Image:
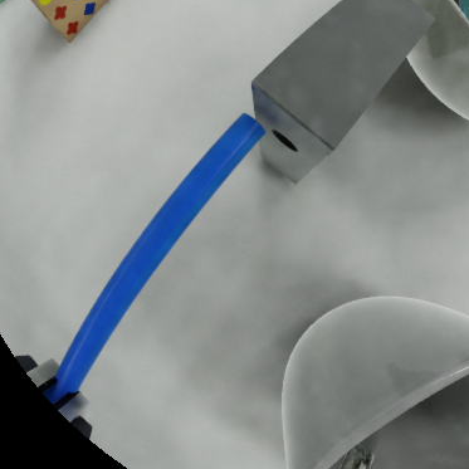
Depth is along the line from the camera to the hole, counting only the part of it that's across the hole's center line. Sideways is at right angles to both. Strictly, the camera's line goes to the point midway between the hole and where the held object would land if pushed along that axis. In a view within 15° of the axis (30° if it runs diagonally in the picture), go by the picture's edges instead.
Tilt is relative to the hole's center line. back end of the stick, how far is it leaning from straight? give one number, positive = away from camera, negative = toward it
-3°

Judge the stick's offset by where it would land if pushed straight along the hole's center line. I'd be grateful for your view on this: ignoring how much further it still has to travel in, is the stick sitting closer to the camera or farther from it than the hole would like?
closer

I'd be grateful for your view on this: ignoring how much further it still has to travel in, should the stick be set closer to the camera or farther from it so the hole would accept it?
farther

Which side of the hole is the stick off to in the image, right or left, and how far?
Left, 9.5 mm

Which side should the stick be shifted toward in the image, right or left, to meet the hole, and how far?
Right, 9.5 mm

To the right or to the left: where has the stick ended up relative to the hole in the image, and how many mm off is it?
To the left, 9.5 mm
